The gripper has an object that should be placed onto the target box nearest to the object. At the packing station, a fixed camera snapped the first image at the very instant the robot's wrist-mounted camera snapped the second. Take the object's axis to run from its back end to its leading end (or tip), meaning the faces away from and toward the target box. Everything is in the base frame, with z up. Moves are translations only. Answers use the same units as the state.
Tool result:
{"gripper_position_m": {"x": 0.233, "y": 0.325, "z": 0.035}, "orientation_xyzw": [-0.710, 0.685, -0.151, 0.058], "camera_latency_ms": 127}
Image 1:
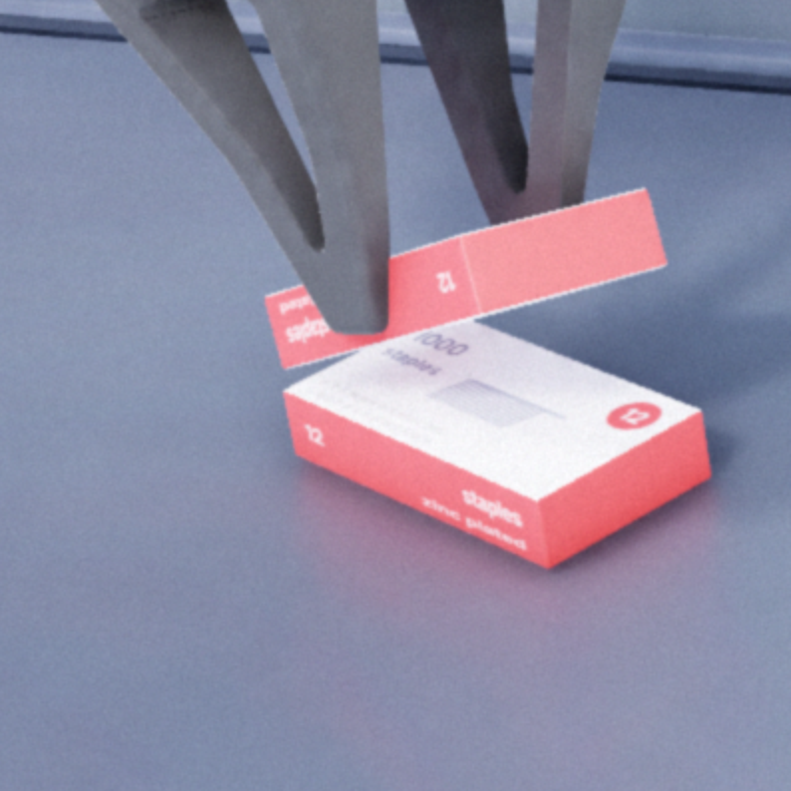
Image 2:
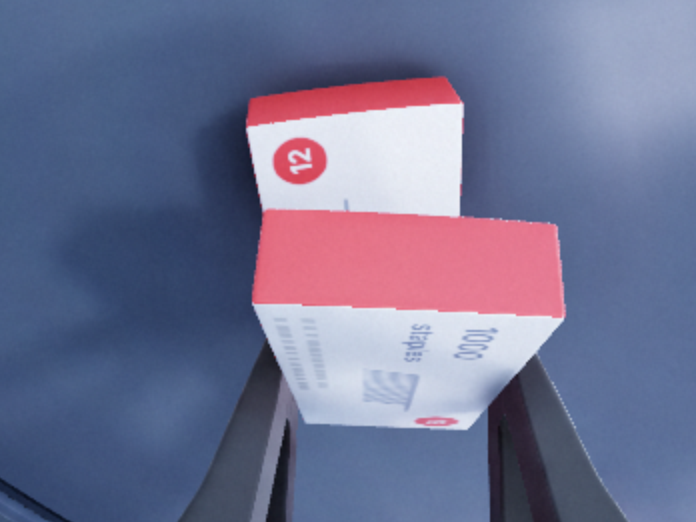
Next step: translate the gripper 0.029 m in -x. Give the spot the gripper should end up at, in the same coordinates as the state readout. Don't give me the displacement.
{"x": 0.204, "y": 0.325, "z": 0.035}
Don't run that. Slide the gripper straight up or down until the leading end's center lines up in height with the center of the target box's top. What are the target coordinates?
{"x": 0.233, "y": 0.325, "z": 0.018}
